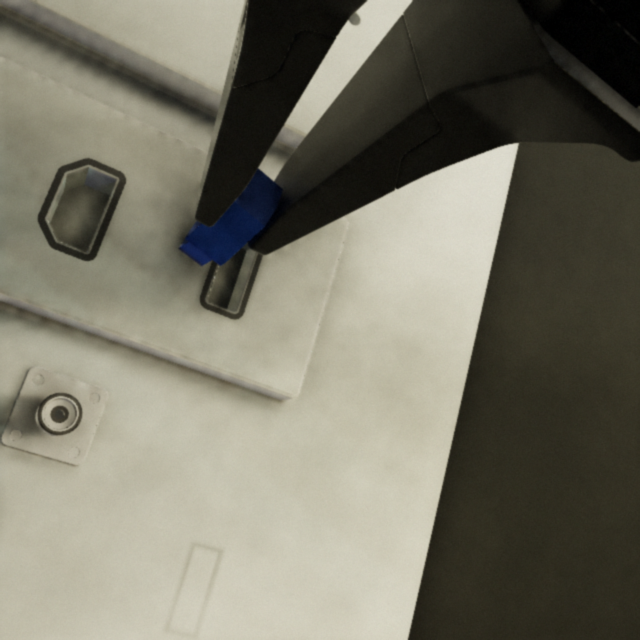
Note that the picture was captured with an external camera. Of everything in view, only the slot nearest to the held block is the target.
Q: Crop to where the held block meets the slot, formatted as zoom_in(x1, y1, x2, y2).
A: zoom_in(70, 60, 360, 350)
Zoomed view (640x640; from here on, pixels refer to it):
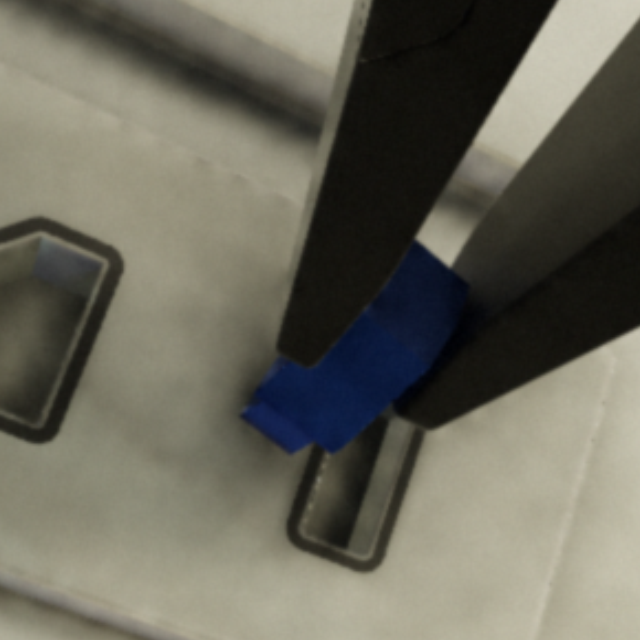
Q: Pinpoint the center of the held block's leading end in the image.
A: [308, 370]
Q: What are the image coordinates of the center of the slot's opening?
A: [362, 462]
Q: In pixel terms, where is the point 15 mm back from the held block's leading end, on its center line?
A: [367, 330]
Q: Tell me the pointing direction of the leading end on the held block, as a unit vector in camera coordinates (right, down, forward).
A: [-0.52, 0.15, 0.84]
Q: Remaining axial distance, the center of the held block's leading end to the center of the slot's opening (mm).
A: 3.0 mm
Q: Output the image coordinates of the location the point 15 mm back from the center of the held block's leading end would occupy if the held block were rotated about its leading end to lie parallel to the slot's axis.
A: [348, 327]
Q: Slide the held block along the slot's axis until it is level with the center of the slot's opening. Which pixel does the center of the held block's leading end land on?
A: [301, 378]
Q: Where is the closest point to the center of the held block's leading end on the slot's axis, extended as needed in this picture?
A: [370, 456]
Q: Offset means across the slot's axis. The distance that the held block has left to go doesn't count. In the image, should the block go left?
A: No
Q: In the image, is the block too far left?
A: Yes
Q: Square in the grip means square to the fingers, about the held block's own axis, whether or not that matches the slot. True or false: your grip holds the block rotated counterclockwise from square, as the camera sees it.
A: False
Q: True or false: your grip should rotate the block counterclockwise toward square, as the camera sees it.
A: True
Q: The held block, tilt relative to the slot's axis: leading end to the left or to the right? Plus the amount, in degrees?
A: 8° left
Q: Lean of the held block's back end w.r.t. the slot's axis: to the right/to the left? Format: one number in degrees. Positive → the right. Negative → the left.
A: 8
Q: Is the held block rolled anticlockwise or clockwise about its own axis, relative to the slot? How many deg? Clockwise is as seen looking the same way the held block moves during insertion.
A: 14° clockwise
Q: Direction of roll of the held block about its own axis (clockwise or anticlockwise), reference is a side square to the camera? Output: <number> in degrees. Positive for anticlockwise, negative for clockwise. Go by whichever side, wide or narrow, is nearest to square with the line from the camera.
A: 19
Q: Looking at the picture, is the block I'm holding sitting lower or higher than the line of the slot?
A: higher
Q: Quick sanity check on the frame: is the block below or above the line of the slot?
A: Above
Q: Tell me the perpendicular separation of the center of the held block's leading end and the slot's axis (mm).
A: 11.0
